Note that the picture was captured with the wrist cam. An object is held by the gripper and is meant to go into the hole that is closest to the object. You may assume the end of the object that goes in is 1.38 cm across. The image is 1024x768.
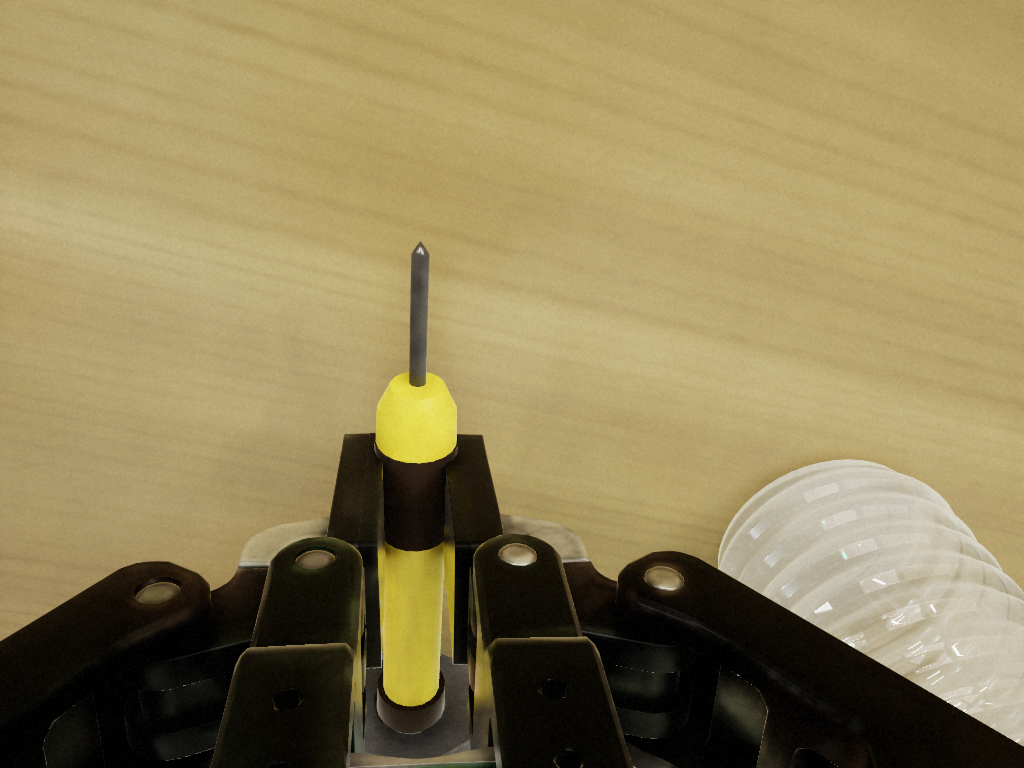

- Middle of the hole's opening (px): (409, 701)
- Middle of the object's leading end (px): (410, 713)
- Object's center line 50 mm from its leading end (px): (414, 526)
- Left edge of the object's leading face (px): (381, 714)
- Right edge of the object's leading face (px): (439, 713)
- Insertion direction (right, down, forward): [-0.08, 0.87, 0.49]
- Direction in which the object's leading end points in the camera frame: [-0.07, 0.86, 0.51]
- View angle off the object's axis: 39 deg
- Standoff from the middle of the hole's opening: 0.0021 m
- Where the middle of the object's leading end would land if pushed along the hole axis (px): (410, 720)
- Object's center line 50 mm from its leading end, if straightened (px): (417, 524)
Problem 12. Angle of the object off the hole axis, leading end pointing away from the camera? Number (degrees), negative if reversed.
1
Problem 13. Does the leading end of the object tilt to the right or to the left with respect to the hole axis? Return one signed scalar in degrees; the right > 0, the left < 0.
1
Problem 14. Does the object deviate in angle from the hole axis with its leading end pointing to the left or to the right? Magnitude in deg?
Right, 1 deg
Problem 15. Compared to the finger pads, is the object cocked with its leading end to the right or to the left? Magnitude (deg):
0 deg
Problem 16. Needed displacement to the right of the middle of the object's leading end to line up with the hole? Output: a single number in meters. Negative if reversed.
-0.0003
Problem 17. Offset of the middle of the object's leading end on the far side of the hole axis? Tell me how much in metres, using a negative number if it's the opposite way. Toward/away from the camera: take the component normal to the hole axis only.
-0.0050
